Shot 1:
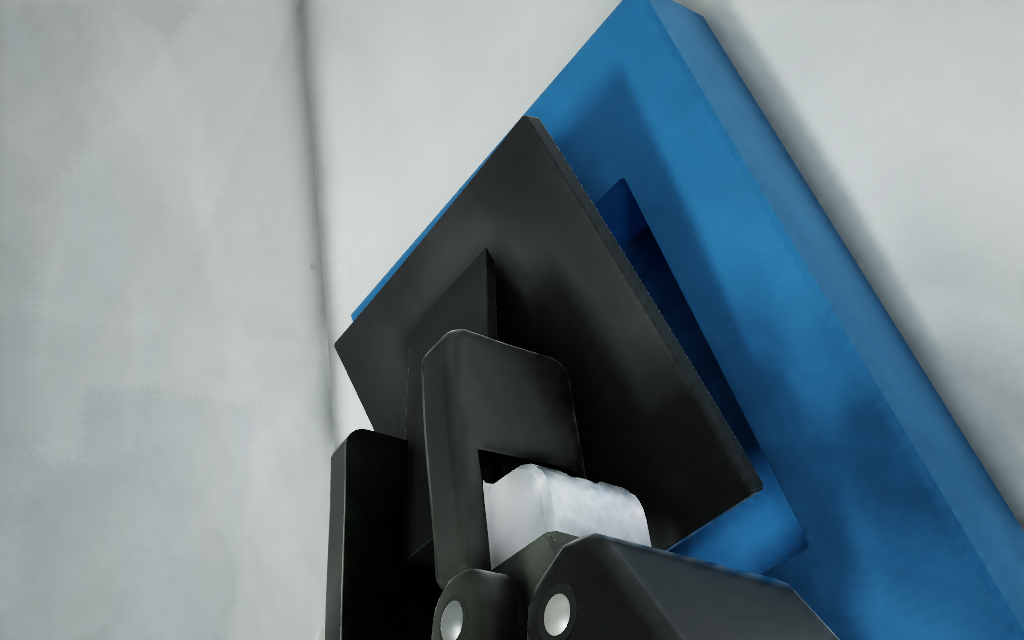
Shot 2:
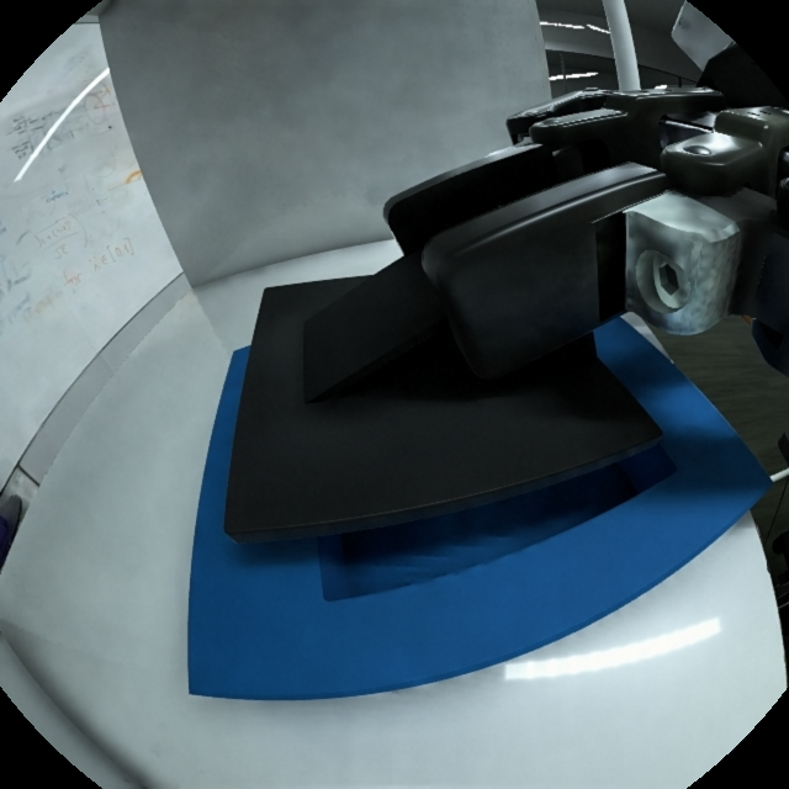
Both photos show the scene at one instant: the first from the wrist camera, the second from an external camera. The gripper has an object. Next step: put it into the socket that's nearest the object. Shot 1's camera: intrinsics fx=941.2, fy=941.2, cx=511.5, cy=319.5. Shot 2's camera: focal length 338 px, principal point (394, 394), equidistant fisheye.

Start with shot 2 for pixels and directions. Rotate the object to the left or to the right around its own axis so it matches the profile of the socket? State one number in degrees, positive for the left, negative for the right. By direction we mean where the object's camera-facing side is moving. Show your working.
Across its leading end, its midline runs from (251, 381) to (564, 340)
Matched to the socket, that would run from (251, 381) to (564, 341)
So it's rolled about 0°
=> 0
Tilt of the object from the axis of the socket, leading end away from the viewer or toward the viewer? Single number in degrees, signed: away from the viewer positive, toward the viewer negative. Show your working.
If it were straight, the object would be seen about 52° from end-on
It's seen about 53° from end-on
Its tail end leans 53 - 52 = 1° away from the viewer, so its leading end points toward the viewer
=> -1
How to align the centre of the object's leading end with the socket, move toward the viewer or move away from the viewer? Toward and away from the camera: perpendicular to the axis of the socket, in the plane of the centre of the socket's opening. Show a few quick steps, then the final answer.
Shot 2: leading end at (424, 356), socket at (464, 404)
Shot 1: leading end at (519, 400), socket at (571, 445)
Let g be the gap along the axis, d the offset away from shot 2's camera, and s the offset to the right in shot 2
s ≈ -7.2 mm
In shot 2 it looks 9.6 mm out along the axis: 0.69 g + 0.72 d + 0.05 s = 9.6
In shot 1 it looks 8.9 mm out along the axis: 0.7 g - 0.69 d - 0.2 s = 8.9
Solving: g = 12.5 mm, d = 1.9 mm
=> Toward
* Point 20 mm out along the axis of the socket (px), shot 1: (484, 443)
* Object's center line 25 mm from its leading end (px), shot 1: (404, 419)
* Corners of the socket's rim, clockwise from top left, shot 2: (308, 357), (527, 300), (679, 470), (324, 602)
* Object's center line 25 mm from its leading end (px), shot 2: (431, 231)
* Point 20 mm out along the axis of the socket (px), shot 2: (460, 326)
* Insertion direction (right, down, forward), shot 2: [0.18, 0.71, 0.68]
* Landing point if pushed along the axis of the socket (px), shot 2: (431, 401)
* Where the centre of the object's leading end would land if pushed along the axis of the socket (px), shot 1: (570, 403)
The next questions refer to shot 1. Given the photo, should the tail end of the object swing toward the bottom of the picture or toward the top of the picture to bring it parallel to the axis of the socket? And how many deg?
Up, 9°
